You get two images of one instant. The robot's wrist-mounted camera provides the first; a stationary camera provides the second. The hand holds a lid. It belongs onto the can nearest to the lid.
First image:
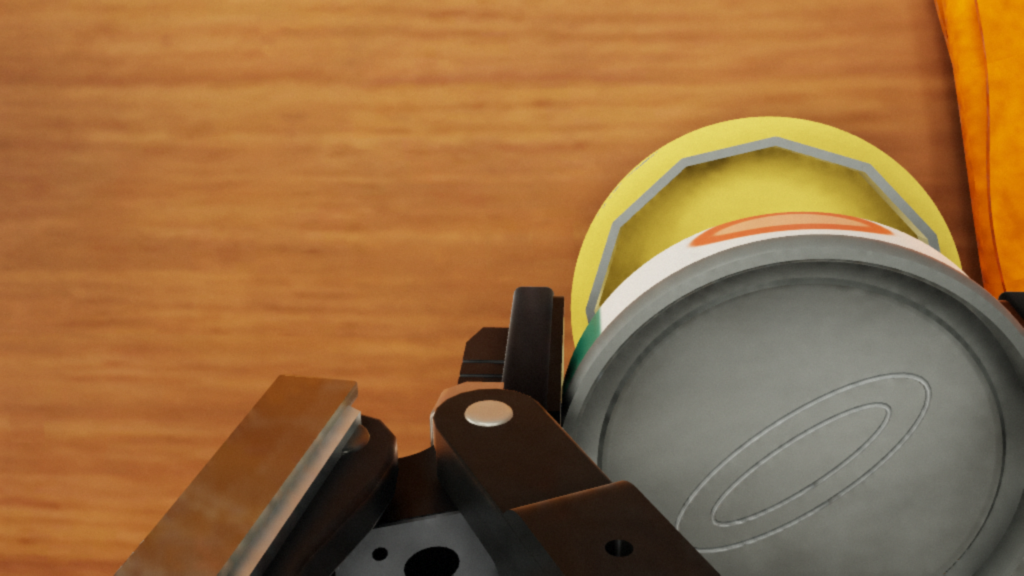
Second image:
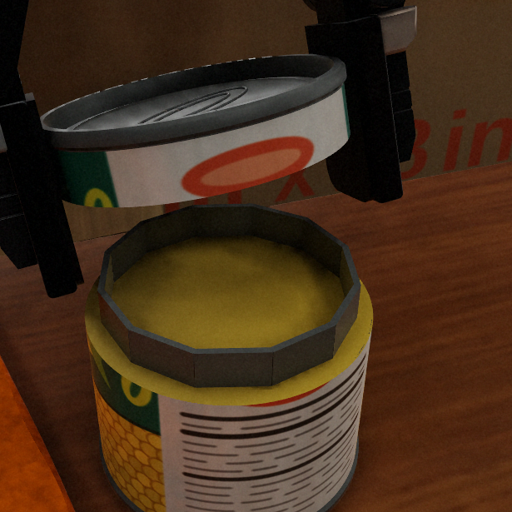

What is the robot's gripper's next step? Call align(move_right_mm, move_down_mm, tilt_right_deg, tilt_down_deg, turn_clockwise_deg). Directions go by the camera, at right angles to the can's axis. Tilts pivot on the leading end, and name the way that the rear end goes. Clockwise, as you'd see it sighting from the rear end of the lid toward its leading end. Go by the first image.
align(-1.8, -12.5, -6, -14, 0)
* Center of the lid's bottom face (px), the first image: (786, 430)
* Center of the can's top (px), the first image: (766, 319)
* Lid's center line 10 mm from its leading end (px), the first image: (799, 467)
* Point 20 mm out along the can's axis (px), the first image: (774, 338)
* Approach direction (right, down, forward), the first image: [0.16, -0.11, 0.98]
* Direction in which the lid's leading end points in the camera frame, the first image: [0.06, -0.35, 0.93]
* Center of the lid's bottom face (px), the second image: (199, 154)
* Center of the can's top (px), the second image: (227, 267)
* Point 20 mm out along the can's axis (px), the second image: (227, 185)
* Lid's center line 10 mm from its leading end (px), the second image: (190, 108)
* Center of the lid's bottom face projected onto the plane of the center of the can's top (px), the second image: (201, 239)
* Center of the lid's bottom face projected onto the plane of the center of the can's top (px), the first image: (776, 398)
